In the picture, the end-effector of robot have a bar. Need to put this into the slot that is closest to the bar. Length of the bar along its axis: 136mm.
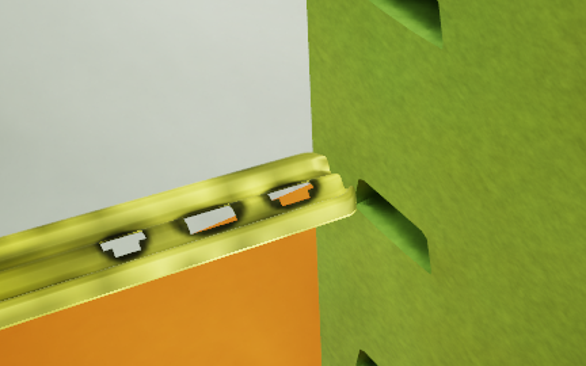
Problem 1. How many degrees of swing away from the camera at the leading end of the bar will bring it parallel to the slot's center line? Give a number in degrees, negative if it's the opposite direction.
0
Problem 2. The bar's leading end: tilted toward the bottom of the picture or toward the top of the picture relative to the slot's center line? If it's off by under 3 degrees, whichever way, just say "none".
down
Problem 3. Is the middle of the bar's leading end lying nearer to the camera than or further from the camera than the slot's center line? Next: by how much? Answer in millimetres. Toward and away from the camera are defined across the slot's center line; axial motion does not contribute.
nearer, 9 mm
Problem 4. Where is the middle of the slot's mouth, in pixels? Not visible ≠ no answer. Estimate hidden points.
(391, 222)
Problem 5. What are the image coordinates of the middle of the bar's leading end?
(338, 176)
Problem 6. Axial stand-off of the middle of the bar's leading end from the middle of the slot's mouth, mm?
9 mm
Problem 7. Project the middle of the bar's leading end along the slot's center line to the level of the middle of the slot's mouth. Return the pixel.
(391, 153)
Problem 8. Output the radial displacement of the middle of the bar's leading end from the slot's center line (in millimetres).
13 mm
